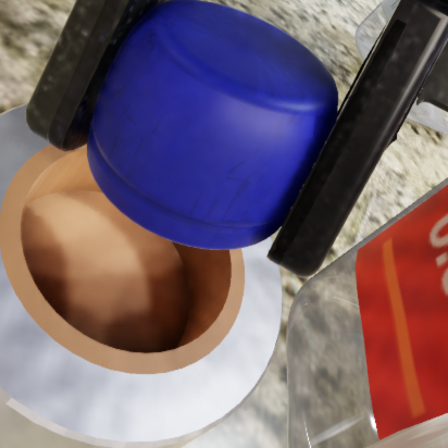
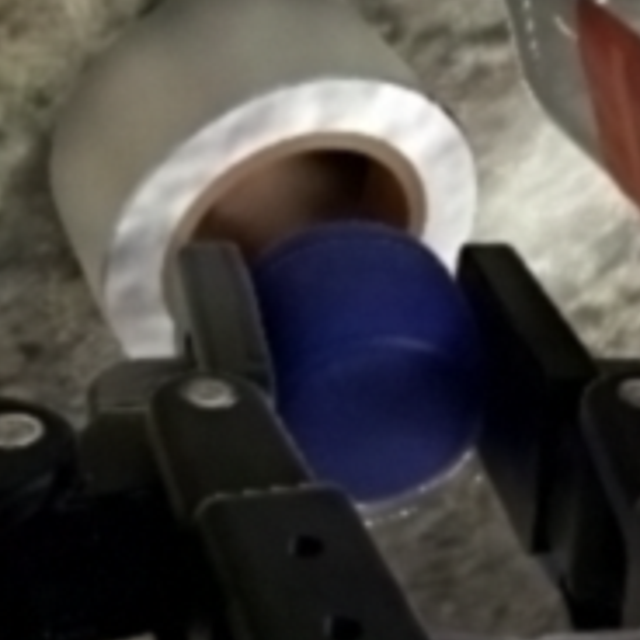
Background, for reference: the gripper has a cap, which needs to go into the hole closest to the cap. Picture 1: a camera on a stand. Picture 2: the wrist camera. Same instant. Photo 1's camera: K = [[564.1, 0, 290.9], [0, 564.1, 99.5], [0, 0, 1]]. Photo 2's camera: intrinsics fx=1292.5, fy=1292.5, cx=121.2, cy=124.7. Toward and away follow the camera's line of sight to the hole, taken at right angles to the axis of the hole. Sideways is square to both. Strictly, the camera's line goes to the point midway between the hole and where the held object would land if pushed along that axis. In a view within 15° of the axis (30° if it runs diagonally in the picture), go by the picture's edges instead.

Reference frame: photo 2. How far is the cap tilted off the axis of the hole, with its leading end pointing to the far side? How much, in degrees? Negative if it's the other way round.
11

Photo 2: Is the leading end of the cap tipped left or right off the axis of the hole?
Right

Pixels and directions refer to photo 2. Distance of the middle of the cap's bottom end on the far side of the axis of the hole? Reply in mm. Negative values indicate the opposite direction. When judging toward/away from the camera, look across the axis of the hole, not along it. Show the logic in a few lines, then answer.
Photo 2: leading end at (338, 310), hole at (296, 251)
Photo 1: leading end at (189, 176), hole at (137, 238)
Let g be the gap along the axis, d the offset away from photo 2's camera, and s the offset to the right in photo 2
s ≈ 0.3 mm
In photo 2 it looks 9.4 mm out along the axis: 0.72 g + 0.69 d = 9.4
In photo 1 it looks 11.1 mm out along the axis: 0.65 g - 0.65 d + 0.39 s = 11.1
Solving: g = 14.9 mm, d = -2.0 mm
So: -2.0
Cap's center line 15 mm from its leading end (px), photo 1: (228, 93)
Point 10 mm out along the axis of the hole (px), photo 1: (170, 204)
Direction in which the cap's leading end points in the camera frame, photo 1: [-0.42, 0.80, 0.42]
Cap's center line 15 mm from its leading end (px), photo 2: (360, 387)
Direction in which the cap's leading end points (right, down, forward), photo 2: [-0.04, -0.50, 0.87]
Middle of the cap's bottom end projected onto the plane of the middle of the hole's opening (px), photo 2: (293, 241)
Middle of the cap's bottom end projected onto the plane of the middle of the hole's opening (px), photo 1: (140, 228)

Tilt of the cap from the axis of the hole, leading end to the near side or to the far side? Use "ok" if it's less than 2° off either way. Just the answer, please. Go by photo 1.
Near side

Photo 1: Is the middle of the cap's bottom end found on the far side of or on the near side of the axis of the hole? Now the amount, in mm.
1.9 mm to the far side

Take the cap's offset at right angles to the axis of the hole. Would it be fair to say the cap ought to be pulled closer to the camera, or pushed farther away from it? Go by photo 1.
pulled
